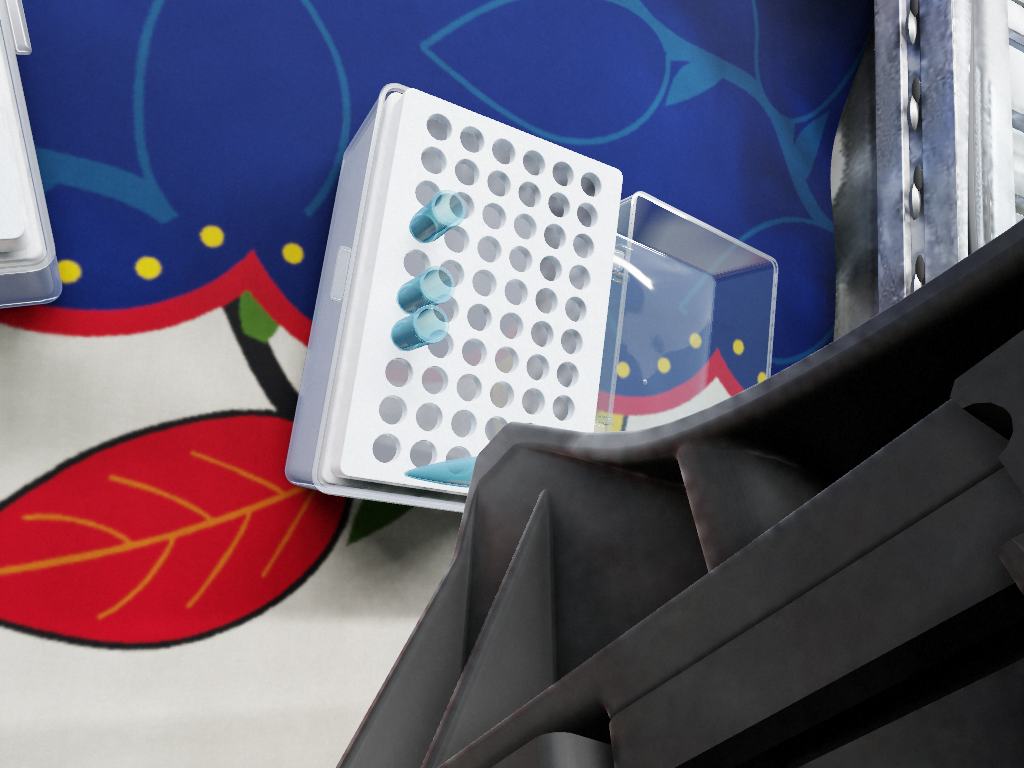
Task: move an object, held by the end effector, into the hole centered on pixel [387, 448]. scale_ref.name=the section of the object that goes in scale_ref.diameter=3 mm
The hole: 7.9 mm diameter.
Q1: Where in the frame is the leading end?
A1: (406, 473)

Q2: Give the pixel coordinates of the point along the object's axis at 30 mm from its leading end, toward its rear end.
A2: (451, 472)

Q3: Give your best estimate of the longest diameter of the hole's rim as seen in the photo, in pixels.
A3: 29 px

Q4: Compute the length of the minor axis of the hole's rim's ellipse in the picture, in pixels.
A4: 28 px

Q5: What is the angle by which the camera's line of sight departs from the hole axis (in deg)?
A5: 18 degrees

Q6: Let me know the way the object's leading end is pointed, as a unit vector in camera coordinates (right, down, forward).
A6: [-0.47, 0.11, 0.88]

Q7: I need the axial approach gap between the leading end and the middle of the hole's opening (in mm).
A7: 3.4 mm

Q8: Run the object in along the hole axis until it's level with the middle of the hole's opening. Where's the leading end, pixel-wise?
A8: (402, 473)

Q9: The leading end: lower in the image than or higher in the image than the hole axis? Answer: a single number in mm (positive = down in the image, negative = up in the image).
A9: 6.7

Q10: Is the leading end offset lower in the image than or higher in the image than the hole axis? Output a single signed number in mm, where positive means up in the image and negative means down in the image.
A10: -6.7

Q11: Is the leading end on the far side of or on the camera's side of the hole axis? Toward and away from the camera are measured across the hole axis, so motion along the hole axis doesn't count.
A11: far side

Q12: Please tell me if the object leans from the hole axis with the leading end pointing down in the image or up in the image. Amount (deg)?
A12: down, 1 degree

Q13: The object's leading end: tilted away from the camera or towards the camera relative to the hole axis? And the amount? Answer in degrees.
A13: towards, 1 degree

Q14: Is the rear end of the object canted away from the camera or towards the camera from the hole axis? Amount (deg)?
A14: away, 1 degree
